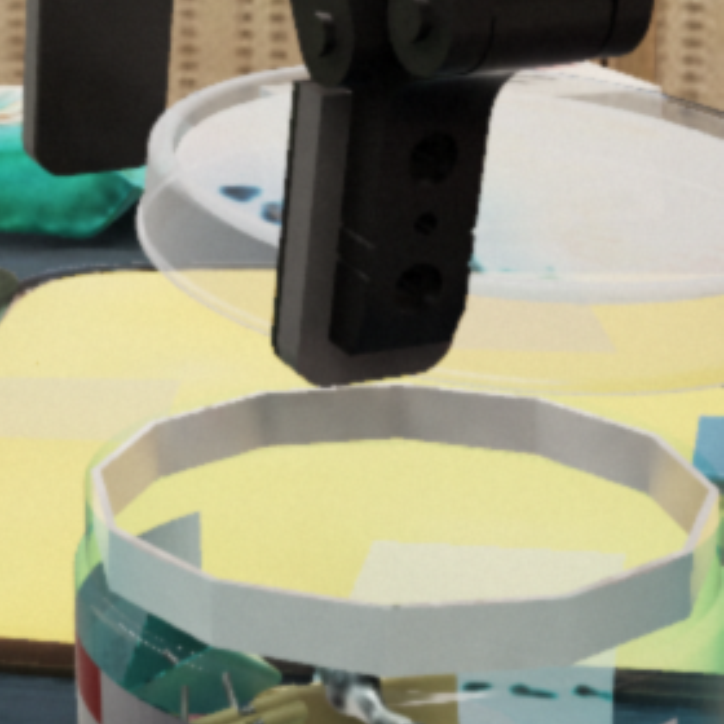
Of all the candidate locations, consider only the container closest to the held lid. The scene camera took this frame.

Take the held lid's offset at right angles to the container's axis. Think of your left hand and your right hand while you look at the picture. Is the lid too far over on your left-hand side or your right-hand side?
It's too far over on the right-hand side.

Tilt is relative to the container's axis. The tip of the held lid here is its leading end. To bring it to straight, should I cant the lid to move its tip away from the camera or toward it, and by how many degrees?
Tip toward the camera, 6.1°

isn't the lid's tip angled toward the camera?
no

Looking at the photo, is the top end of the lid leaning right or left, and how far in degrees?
Right, 6.5°
